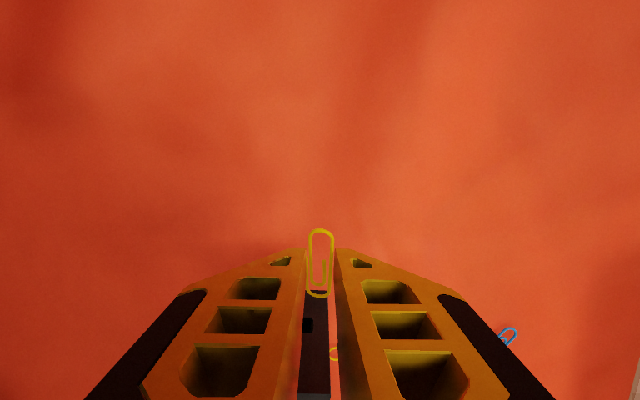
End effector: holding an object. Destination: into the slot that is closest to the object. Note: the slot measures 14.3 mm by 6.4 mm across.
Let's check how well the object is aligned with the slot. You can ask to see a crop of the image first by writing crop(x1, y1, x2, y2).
crop(280, 210, 410, 340)
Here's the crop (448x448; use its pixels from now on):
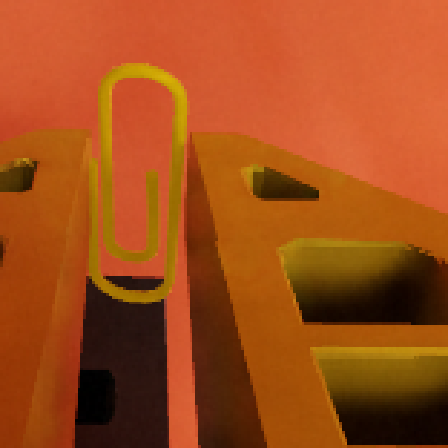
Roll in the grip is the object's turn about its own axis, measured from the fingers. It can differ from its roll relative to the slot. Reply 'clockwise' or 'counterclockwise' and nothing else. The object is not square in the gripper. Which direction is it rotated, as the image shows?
clockwise
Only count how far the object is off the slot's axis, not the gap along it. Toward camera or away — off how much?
3 mm away from the camera.
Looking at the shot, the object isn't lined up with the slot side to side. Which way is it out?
Right
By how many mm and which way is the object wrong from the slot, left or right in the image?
8 mm right
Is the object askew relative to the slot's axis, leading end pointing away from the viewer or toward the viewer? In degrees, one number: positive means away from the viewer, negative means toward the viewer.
1
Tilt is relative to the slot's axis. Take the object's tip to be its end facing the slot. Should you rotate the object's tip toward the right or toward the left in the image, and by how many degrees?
Toward the left, 3°
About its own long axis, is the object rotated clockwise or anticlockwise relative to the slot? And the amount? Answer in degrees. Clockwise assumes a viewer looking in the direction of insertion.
clockwise, 10°
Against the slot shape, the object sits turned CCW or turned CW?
CW
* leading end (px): (131, 299)
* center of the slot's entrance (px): (52, 395)
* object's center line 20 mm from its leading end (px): (131, 178)
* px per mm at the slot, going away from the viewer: 8.6
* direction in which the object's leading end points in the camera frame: [-0.01, 0.76, 0.65]
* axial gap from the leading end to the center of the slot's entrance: 16 mm
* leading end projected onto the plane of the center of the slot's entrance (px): (122, 377)
